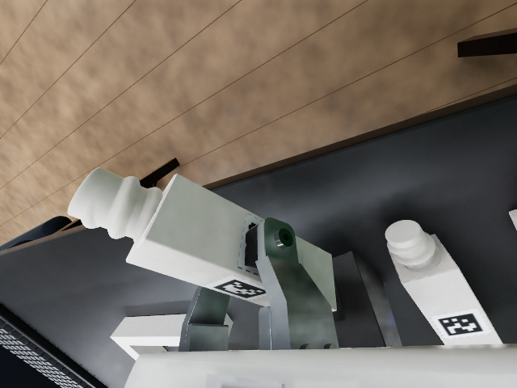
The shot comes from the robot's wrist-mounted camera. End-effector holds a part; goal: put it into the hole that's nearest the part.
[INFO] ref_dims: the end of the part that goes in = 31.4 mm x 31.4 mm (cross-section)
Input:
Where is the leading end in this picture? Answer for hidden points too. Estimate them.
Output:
(313, 285)
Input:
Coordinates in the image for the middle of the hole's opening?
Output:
(317, 298)
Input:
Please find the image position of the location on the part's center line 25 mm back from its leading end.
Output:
(282, 272)
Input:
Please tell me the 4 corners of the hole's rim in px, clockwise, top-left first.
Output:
(294, 281), (332, 268), (345, 319), (301, 328)
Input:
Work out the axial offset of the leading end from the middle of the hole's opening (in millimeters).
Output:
29.6
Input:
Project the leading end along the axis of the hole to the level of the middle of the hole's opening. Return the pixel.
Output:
(335, 296)
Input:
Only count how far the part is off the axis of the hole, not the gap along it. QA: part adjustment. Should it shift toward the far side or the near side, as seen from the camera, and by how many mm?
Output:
Far side, 12.5 mm
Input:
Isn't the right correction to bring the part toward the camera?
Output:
No
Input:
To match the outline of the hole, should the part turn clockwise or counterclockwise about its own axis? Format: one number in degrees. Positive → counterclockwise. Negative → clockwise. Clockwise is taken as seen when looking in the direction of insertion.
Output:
8
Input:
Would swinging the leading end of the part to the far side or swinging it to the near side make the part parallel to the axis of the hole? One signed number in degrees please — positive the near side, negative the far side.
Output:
-13
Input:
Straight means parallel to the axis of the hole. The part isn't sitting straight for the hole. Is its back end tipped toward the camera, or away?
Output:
Away
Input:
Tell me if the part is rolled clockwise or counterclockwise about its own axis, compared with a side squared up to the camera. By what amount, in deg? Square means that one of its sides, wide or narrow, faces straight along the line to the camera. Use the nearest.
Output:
26° counterclockwise
